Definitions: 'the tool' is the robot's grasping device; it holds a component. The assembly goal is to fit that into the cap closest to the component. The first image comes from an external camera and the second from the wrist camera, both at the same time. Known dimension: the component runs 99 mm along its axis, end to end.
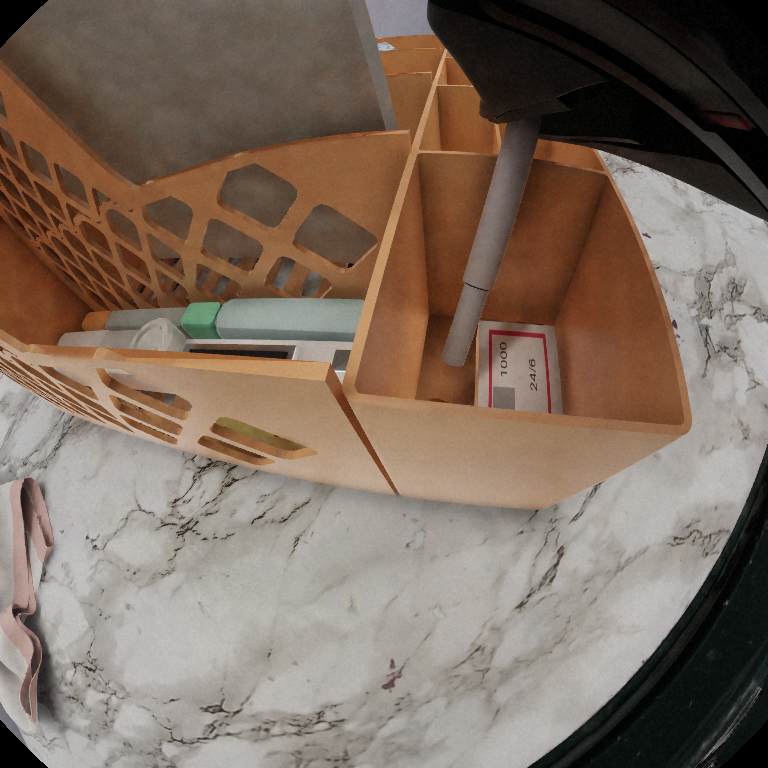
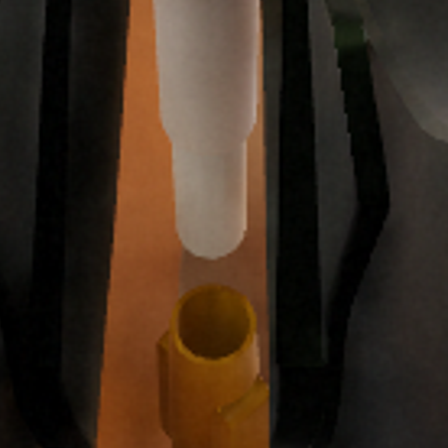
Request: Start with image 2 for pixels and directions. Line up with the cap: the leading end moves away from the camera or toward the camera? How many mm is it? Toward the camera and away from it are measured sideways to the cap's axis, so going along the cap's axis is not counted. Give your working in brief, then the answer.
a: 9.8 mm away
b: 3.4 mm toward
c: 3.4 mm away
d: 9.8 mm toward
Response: Image 2: leading end at (211, 224), cap at (213, 323)
Image 1: leading end at (452, 360), cap at (442, 404)
Let g be the gap along the axis, d the offset away from image 2's camera, and s the offset to the right in image 2
s ≈ -0.1 mm
In image 2 it looks 10.0 mm out along the axis: 0.5 g + 0.86 d = 10.0
In image 1 it looks 14.3 mm out along the axis: 0.93 g + 0.34 d + 0.11 s = 14.3
Solving: g = 14.1 mm, d = 3.4 mm
Final answer: b
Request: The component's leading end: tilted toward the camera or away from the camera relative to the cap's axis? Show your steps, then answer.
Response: Leading end at (211, 224)
30 mm back along its center line: (208, 91)
If it were straight, that would be at (210, 48)
The difference has a component of 40.0 px toward the camera
At about 8.42 px/mm, that's 40.0 / 8.42 = 4.8 mm
Its back end leans asin(4.8 / 30) = 9° that way, so its leading end points away from the camera
Final answer: away
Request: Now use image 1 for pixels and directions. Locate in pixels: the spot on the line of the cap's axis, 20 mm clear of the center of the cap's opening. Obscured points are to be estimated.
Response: (460, 346)
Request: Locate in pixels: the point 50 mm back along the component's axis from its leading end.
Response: (501, 207)
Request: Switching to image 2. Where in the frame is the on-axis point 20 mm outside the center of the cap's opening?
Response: (212, 219)
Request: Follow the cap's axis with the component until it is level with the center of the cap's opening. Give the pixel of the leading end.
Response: (211, 296)
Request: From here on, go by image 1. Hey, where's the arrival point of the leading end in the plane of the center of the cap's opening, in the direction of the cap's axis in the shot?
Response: (440, 400)
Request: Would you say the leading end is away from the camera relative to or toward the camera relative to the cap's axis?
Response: away
